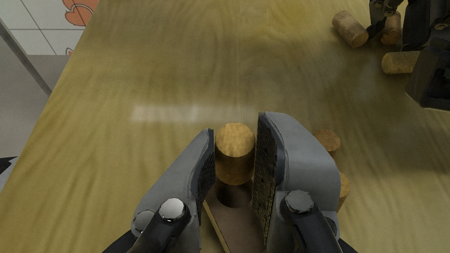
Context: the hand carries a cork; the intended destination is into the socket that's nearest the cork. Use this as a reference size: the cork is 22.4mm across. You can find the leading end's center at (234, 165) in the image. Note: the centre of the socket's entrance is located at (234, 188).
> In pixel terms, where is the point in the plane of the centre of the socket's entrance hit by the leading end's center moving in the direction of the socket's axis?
(234, 182)

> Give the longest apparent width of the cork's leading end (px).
42 px

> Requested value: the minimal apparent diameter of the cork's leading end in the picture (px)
39 px

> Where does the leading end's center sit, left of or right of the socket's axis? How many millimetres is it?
left, 0.2 mm

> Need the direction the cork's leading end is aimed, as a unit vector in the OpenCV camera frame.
[0.02, 0.50, 0.86]

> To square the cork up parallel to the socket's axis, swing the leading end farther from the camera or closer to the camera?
closer

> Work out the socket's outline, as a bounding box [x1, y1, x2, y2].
[214, 170, 254, 208]

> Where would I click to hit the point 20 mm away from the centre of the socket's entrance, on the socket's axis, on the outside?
(234, 172)

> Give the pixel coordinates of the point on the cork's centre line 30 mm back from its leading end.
(235, 139)

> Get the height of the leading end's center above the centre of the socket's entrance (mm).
21.6 mm

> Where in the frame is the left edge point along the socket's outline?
(214, 188)

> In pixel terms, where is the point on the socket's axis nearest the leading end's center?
(234, 171)

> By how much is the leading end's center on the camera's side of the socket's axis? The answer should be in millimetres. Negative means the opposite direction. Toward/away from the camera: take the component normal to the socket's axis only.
-3.7
